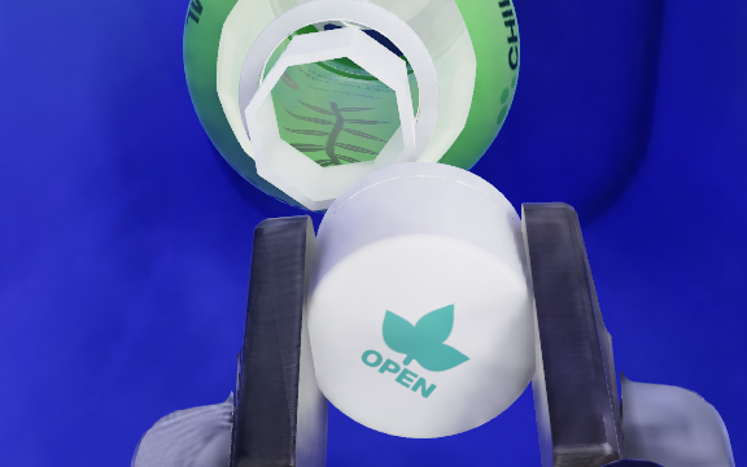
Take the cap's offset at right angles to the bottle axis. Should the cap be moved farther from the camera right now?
No

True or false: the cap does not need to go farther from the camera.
True

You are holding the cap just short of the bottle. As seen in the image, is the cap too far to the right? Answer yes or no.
Yes

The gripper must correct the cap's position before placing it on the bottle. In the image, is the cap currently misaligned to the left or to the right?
To the right

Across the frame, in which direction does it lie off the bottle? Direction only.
right

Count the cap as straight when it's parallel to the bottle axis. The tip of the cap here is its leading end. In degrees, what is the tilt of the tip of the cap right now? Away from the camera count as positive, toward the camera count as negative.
-8°

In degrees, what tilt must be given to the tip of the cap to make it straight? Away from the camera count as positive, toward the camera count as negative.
+8°
